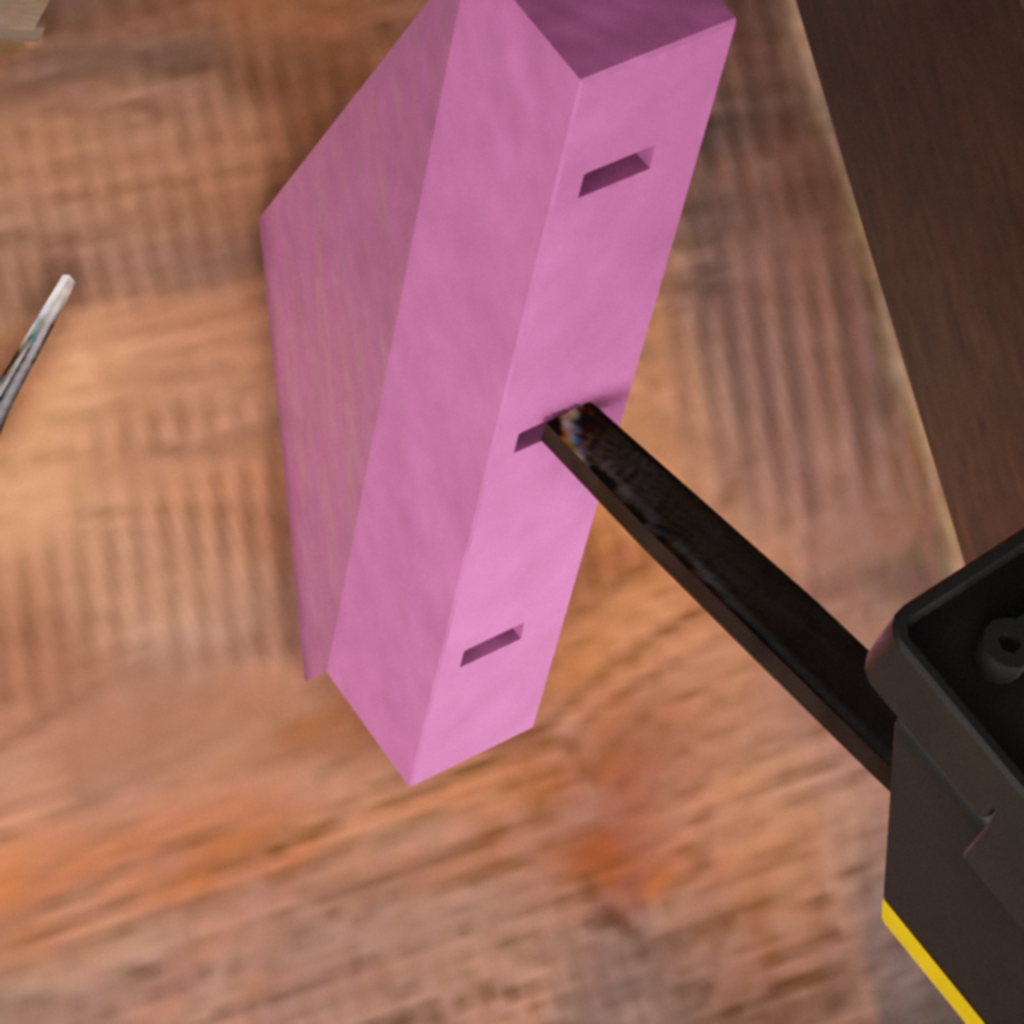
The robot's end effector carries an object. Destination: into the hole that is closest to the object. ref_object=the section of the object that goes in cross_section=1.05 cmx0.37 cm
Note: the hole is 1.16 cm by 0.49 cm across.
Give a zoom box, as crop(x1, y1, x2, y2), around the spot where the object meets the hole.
crop(450, 350, 730, 630)
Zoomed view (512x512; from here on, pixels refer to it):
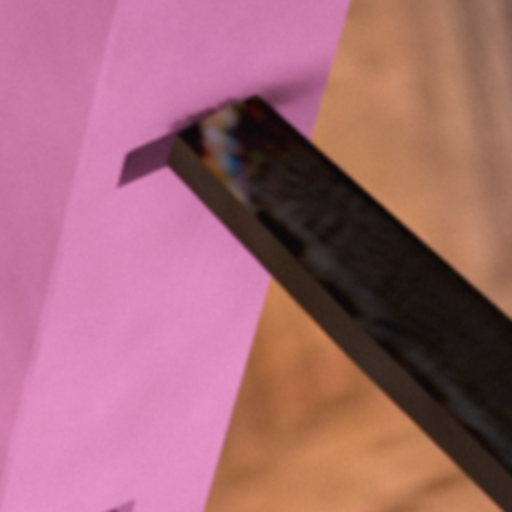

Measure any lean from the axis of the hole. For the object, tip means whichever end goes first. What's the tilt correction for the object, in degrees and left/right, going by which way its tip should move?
7.3° right

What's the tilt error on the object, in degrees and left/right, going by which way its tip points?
7.3° left

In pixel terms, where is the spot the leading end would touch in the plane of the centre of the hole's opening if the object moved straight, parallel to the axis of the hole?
[205, 120]

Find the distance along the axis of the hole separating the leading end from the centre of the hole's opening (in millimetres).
1

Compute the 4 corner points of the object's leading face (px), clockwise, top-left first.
[175, 133], [257, 91], [246, 122], [164, 165]

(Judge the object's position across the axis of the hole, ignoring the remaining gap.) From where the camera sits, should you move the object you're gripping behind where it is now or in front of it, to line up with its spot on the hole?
Behind

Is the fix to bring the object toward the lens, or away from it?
Away from the lens, 1 mm.

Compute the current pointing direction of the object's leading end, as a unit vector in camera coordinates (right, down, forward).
[-0.66, -0.65, 0.38]

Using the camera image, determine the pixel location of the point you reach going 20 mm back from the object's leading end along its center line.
[383, 295]

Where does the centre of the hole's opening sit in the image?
[181, 143]

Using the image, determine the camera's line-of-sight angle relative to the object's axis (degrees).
67.1

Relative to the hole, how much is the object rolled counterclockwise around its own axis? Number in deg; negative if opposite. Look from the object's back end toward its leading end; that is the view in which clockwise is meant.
-7.9

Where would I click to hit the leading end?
[211, 128]
